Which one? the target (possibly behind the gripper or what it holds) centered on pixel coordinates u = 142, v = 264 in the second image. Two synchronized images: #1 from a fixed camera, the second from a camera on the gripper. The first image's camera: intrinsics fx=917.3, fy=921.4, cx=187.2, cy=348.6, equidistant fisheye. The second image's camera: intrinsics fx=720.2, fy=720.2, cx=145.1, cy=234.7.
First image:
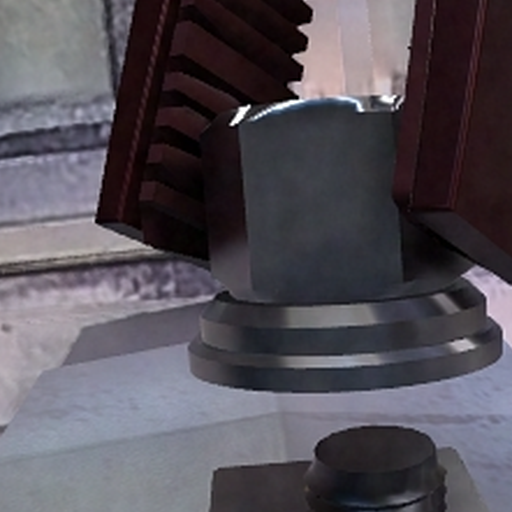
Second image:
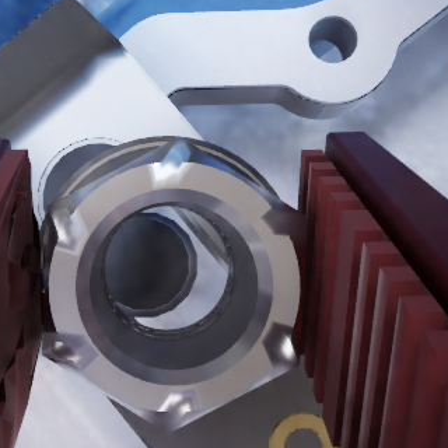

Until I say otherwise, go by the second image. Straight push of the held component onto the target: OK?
No. Tilt the held component's rear end 3° to the left and 5° toward the top of the picture, pivoting on its leading end. Shift the held component 3.5 mm to the left. Then guide it straight on.
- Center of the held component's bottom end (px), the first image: (346, 355)
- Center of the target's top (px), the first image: (374, 447)
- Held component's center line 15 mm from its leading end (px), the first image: (336, 207)
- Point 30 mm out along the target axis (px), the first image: (356, 149)
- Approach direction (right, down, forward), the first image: [0.11, 0.96, 0.28]
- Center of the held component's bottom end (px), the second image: (166, 268)
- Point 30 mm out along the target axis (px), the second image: (123, 255)
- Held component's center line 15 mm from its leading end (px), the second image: (170, 278)
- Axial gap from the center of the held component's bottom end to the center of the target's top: 9.2 mm
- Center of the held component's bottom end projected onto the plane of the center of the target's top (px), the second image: (168, 269)
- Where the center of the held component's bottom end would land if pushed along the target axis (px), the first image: (350, 439)
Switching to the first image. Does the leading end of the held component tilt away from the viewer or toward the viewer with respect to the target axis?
Toward
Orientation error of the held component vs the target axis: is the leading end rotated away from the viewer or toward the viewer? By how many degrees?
6° toward
